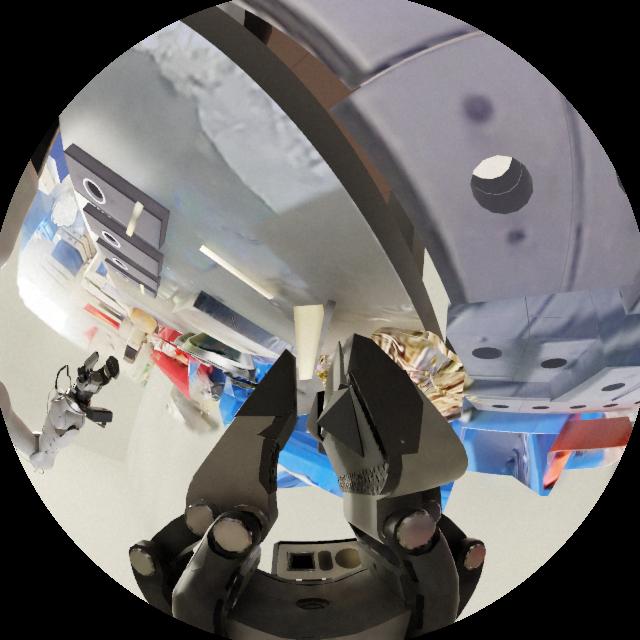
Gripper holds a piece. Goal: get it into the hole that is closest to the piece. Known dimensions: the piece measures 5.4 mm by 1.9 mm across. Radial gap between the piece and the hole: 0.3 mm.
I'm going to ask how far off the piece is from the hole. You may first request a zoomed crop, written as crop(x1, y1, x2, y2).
crop(260, 330, 360, 430)
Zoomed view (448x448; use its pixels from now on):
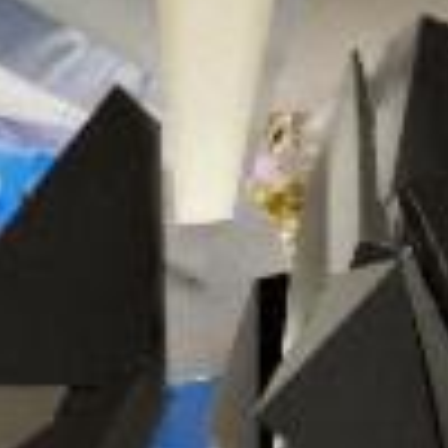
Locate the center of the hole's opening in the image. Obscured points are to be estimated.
[181, 274]
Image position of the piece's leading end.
[203, 212]
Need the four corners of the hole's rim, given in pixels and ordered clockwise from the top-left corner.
[163, 257], [206, 272], [200, 291], [156, 275]
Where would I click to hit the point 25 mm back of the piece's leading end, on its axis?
[206, 151]
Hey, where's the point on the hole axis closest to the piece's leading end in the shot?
[177, 254]
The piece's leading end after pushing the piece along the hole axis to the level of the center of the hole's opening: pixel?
[201, 242]
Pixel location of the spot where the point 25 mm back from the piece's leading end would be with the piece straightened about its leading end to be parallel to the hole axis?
[205, 173]
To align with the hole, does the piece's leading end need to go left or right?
left
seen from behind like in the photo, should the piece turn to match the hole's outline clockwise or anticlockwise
clockwise
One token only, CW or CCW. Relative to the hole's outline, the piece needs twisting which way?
CW
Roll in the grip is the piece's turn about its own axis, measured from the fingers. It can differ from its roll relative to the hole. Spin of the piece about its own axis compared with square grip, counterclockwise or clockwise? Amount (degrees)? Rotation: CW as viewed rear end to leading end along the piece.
7.2 degrees counterclockwise
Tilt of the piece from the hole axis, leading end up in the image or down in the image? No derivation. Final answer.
down
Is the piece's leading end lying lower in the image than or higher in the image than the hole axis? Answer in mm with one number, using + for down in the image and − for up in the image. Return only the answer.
-4.4
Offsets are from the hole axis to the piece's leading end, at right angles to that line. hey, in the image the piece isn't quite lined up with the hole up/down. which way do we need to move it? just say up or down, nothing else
down
